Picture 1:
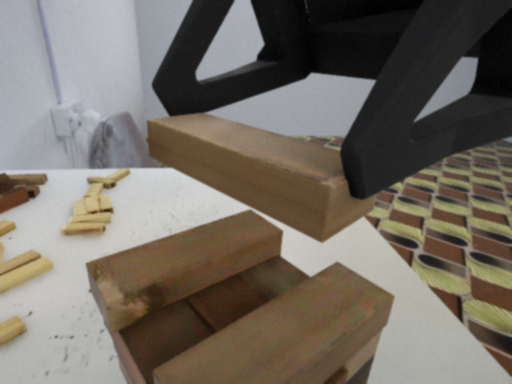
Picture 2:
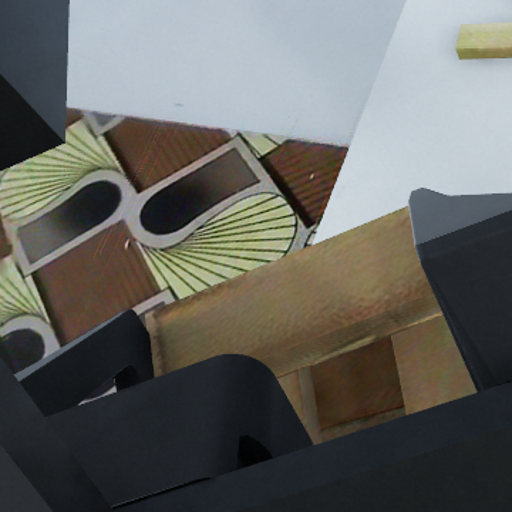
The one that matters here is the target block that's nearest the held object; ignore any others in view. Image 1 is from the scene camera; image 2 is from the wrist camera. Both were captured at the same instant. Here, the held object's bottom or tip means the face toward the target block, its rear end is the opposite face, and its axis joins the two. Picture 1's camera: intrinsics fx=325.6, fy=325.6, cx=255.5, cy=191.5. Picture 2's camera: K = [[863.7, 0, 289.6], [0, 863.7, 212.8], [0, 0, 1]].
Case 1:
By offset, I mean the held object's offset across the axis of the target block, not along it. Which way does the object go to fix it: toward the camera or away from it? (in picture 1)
Toward the camera, 2.7 mm.

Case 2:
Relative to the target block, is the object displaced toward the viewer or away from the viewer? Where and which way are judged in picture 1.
Away from the viewer

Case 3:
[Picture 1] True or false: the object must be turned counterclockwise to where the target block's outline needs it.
False

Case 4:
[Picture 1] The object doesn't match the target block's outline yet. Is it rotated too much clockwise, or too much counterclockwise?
It's rotated too much counterclockwise.

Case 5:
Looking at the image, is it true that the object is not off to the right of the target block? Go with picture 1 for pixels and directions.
No

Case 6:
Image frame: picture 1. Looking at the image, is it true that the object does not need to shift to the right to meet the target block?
Yes

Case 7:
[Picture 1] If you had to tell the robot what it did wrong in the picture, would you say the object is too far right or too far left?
I'd say it's too far right.
